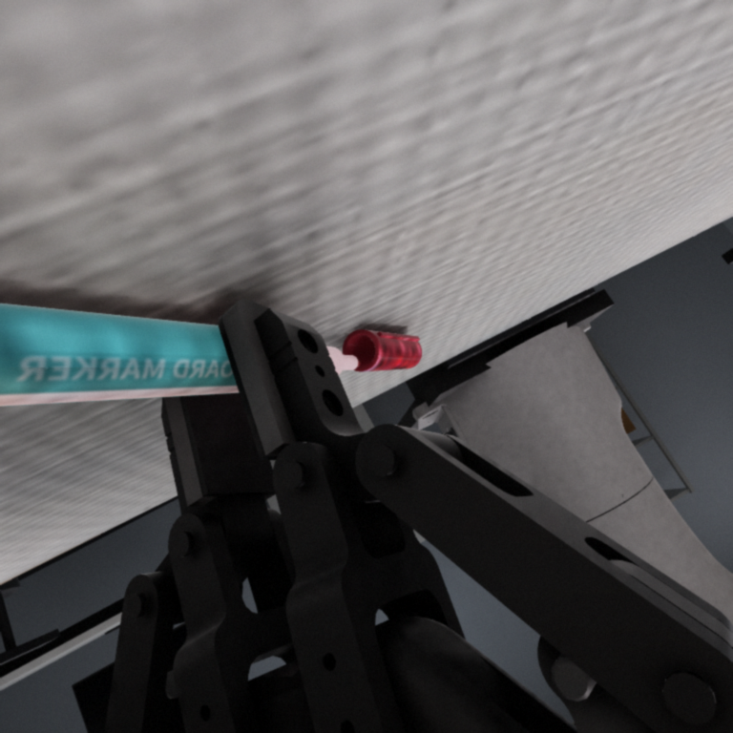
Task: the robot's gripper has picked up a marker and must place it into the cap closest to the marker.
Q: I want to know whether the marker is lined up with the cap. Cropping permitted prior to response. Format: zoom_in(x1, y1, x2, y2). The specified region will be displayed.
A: zoom_in(310, 320, 410, 420)
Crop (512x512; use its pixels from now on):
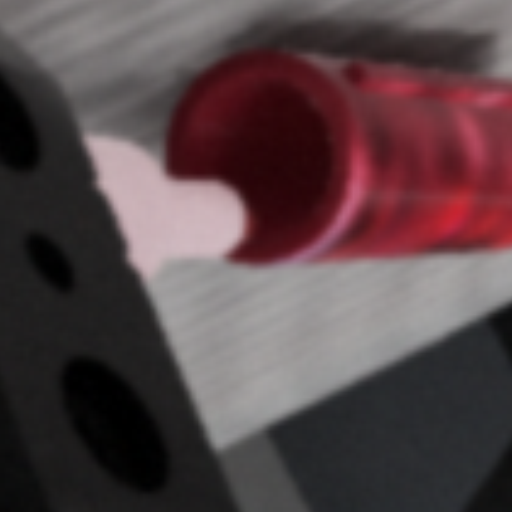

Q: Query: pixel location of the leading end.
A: (245,220)

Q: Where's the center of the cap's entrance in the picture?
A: (256,157)

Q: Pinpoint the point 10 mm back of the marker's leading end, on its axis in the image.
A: (175,218)

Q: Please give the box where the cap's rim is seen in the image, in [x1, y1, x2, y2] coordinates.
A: [184, 76, 329, 238]

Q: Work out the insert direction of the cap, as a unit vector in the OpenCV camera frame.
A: [0.45, -0.01, 0.89]

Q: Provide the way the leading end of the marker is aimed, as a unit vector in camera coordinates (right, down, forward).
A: [0.45, 0.00, 0.89]

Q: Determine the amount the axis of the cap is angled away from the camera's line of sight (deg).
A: 27

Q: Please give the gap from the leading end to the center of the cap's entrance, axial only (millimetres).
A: 2.1

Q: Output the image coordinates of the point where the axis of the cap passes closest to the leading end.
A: (242,156)

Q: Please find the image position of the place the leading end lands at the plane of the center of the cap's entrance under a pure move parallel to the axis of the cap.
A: (258,219)

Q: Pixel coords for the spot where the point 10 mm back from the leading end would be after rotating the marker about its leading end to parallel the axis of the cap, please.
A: (176,220)

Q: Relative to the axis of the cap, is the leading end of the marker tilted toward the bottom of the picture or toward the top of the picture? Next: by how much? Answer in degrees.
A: 1 deg down

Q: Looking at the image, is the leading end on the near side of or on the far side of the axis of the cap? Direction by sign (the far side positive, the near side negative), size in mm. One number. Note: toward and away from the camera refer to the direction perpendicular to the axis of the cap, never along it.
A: -0.3
